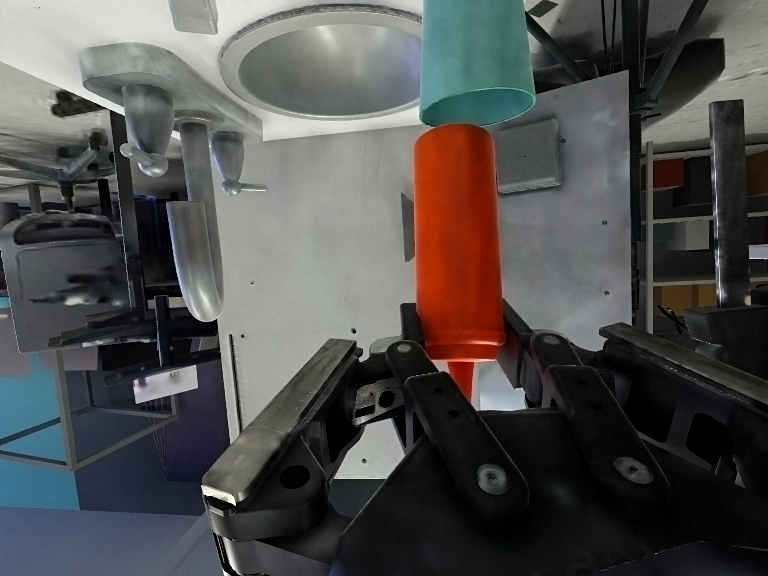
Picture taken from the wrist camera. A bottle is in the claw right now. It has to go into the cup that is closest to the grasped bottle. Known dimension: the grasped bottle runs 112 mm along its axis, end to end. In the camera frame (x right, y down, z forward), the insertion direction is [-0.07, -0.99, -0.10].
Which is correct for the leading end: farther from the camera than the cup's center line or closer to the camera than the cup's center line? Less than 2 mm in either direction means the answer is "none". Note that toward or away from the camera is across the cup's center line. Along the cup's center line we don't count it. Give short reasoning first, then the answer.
Leading end at (452, 146), cup at (475, 111)
Gap along the axis ≈ 13.3 mm
Pushed straight in, it lands at (451, 115)
Its miss has a component of 0.1 px farther from the camera
Scale that way ≈ 0.75 px/mm
Offset = 0.1 / 0.75 = 0.1 mm
Answer: none

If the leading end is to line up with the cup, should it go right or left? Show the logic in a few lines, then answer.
Leading end at (452, 146), cup at (475, 111)
Gap along the axis ≈ 13.3 mm
Pushed straight in, it lands at (451, 115)
Its miss has a component of 24.8 px left
Scale that way ≈ 2.37 px/mm
Offset = 24.8 / 2.37 = 10.5 mm
Answer: right

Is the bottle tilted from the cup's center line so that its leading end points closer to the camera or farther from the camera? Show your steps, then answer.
If it were straight, the bottle would be seen about 76° from end-on
It's seen about 58° from end-on
Its rear end leans 76 - 58 = 18° closer to the camera, so its leading end points farther from the camera
Answer: farther
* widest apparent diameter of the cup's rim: 112 px
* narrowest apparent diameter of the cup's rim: 36 px
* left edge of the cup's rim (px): (421, 119)
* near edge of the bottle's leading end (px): (450, 122)
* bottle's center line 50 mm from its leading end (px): (456, 255)
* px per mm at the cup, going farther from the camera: 0.8
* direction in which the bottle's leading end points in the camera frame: [0.00, -0.98, 0.21]
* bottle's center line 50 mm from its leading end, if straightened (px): (458, 259)
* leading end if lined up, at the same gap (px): (477, 143)
